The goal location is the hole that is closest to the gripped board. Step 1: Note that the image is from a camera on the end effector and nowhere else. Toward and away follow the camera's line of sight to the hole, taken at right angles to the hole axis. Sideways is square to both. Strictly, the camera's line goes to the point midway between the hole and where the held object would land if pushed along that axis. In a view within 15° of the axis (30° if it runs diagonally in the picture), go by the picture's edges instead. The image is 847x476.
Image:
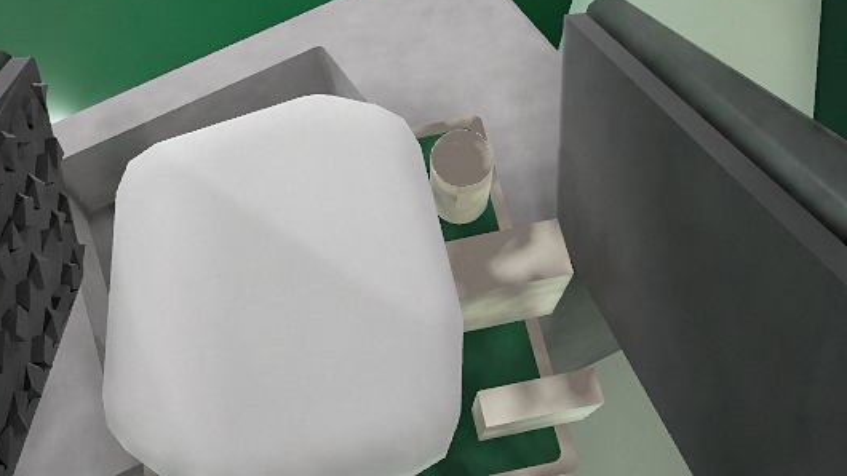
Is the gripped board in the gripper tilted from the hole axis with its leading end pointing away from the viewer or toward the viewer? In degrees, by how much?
17° away
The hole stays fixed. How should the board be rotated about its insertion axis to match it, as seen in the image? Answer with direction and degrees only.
counterclockwise 14 degrees
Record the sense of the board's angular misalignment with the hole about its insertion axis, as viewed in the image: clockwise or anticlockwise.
clockwise
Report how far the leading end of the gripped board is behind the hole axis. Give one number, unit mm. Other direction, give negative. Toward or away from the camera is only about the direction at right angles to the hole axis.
-28.5
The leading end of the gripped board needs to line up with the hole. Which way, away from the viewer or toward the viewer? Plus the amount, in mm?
28.5 mm away
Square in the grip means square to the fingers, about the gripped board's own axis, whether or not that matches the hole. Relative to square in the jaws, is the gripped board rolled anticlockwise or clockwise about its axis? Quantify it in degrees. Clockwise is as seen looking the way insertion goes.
6° anticlockwise
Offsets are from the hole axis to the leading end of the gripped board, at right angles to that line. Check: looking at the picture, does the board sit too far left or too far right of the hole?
Too far right
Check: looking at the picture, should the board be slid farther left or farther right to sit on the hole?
Farther left
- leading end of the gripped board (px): x=337, y=322
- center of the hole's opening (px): x=233, y=196
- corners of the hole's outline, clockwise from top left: x=49, y=164, x=331, y=39, x=455, y=234, x=108, y=397
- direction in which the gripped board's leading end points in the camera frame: [0.10, 0.36, 0.93]
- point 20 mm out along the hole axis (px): x=181, y=91
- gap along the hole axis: 7.9 mm
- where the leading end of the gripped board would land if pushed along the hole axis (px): x=351, y=356
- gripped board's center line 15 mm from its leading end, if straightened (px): x=303, y=242
